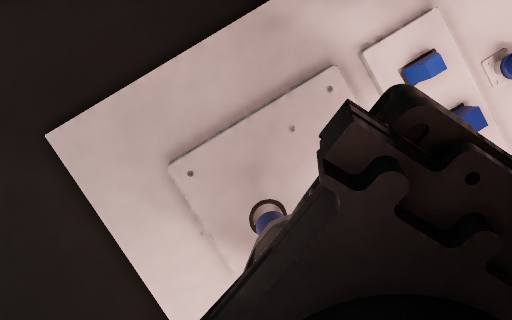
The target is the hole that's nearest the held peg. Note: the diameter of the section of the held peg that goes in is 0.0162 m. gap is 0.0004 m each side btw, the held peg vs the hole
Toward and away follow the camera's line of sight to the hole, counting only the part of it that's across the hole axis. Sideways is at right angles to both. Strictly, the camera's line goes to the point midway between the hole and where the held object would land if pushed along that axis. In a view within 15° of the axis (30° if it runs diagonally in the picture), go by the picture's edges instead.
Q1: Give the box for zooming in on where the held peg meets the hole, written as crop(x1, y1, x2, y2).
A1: crop(210, 180, 310, 280)
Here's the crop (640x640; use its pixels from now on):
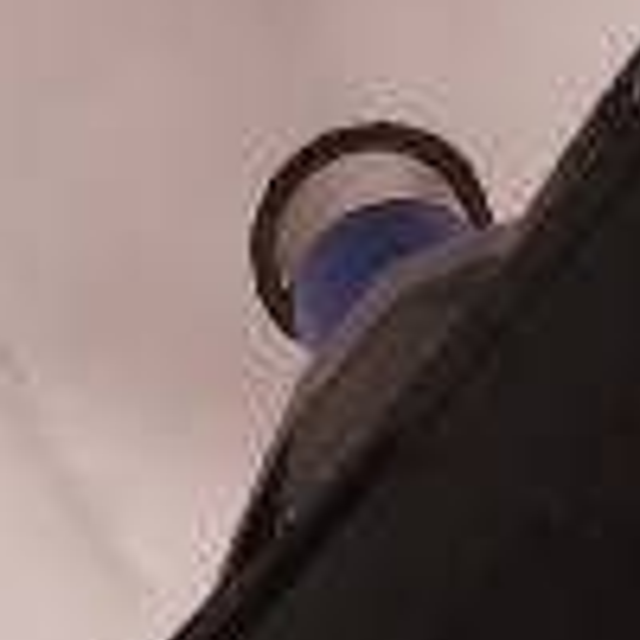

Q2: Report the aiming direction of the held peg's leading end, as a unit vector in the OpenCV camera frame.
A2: [-0.12, -0.18, 0.98]

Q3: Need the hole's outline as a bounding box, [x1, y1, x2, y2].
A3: [276, 152, 468, 340]

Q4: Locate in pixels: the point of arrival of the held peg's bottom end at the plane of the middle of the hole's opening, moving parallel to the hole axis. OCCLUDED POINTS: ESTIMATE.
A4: (349, 203)

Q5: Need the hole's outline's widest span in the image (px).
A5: 195 px

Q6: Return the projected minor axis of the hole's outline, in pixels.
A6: 186 px

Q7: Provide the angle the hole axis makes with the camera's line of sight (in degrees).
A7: 16°

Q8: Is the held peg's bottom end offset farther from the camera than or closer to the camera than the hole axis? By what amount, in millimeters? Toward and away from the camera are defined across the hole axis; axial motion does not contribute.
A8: Closer, 4.5 mm

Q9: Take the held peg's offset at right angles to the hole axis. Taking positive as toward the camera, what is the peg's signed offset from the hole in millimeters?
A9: +4.5 mm

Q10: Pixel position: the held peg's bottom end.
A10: (396, 296)

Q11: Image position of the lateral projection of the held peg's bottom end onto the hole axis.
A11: (424, 345)

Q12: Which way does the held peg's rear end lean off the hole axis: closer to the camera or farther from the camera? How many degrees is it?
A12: Unclear from this view: somewhere between 14° closer and 16° farther. I'd look again from closer, or from another side.

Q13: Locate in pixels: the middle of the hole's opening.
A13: (373, 246)

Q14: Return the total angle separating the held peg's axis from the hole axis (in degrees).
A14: 4°
